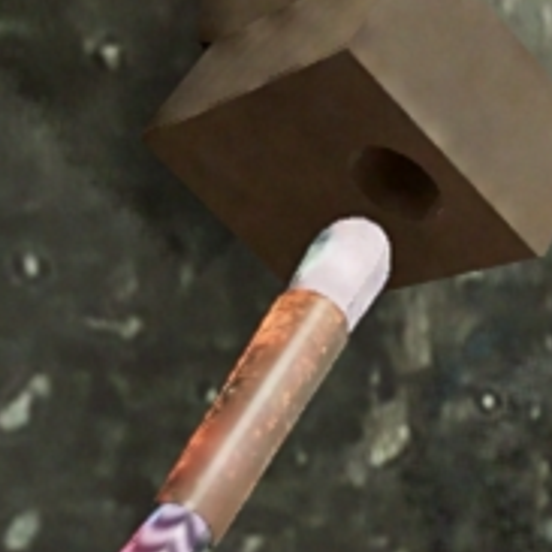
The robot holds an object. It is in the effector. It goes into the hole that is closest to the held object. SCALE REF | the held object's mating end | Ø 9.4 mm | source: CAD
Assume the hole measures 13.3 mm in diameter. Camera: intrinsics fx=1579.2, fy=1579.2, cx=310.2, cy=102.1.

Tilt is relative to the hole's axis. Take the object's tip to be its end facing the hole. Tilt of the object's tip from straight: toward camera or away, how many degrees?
Away, 11°
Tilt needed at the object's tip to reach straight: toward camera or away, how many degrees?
Toward, 11°
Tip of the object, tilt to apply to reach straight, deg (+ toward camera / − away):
11°
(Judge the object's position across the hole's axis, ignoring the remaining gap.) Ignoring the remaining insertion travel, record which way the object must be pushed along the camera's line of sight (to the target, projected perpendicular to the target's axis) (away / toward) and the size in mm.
Away, 4.2 mm
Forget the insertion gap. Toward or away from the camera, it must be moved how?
Away from the camera
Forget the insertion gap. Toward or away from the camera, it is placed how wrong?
Too much toward the camera
